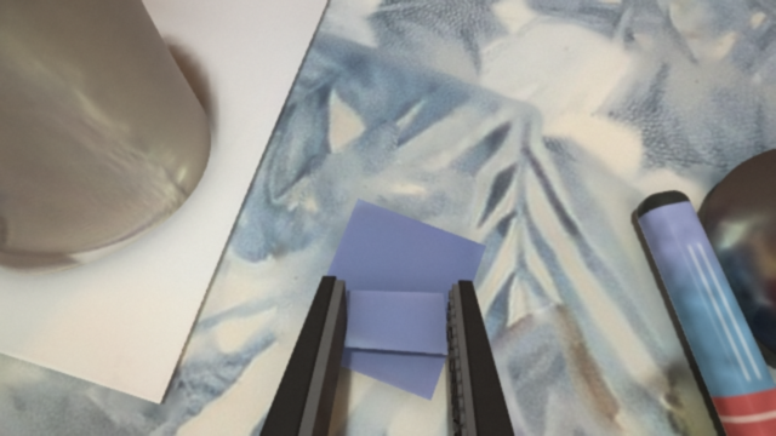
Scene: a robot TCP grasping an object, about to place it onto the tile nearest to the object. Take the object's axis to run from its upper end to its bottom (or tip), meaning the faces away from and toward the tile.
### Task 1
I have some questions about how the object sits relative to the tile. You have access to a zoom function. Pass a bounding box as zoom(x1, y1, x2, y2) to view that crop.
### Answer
zoom(190, 26, 600, 436)
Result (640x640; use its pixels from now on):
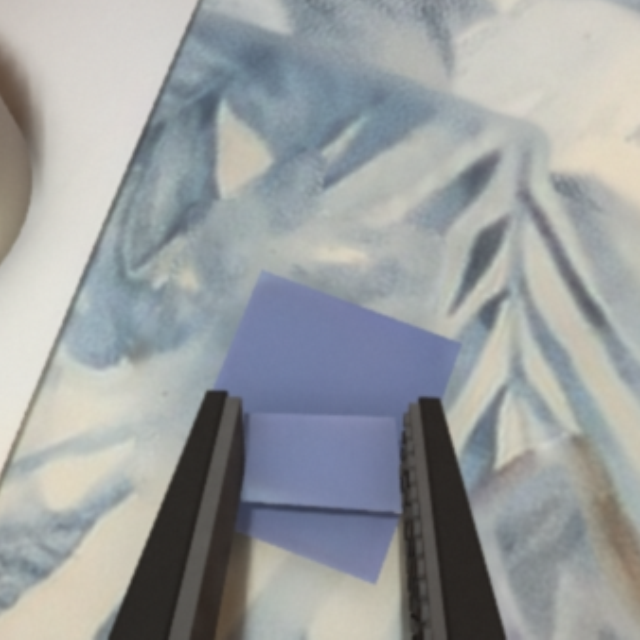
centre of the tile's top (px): (318, 416)
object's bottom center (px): (323, 462)
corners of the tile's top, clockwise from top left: (261, 269), (464, 335), (386, 590), (162, 503)
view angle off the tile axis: 12 deg
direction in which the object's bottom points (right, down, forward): [0.04, 0.33, 0.94]
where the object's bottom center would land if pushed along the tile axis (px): (324, 468)
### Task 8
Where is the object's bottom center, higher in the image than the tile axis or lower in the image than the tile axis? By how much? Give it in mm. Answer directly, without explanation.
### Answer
12.5 mm lower
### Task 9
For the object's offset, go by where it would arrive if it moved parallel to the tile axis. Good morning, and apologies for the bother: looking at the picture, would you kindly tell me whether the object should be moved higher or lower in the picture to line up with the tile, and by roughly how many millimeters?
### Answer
Higher, by 12.5 mm
